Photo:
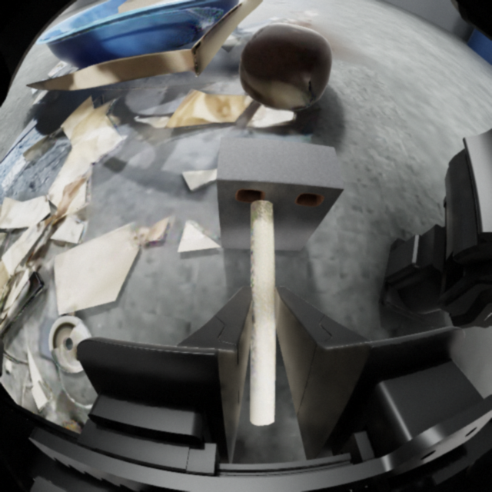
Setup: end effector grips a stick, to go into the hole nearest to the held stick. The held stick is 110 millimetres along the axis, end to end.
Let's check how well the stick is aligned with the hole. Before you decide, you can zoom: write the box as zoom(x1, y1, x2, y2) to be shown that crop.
zoom(200, 150, 330, 280)
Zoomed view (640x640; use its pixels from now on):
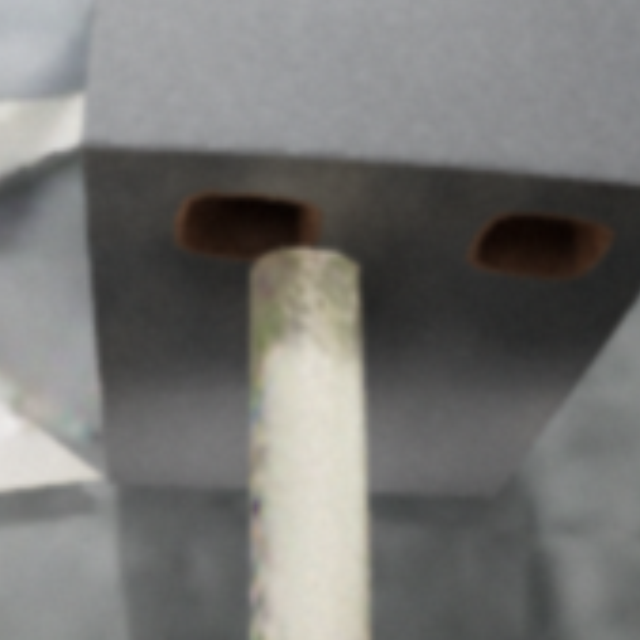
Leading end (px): x=303, y=262
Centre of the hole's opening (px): x=248, y=228
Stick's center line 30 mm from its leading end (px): x=308, y=541
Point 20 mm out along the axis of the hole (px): x=246, y=398
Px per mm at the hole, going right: 9.5
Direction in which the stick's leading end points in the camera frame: [0.00, -0.96, 0.28]
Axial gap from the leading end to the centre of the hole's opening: 3.2 mm
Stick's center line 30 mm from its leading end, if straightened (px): x=307, y=532
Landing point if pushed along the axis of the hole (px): x=302, y=237
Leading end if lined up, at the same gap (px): x=247, y=253
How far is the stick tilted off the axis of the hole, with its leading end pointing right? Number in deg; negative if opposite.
0
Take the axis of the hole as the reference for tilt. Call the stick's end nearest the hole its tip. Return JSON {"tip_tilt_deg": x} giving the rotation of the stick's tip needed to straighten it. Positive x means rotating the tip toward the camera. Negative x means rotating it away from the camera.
{"tip_tilt_deg": -6}
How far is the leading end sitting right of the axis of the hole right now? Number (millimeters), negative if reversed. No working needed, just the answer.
5.8
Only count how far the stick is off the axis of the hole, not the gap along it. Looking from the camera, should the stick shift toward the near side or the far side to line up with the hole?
Near side
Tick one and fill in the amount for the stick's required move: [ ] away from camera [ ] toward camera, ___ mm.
Toward camera, 1.8 mm
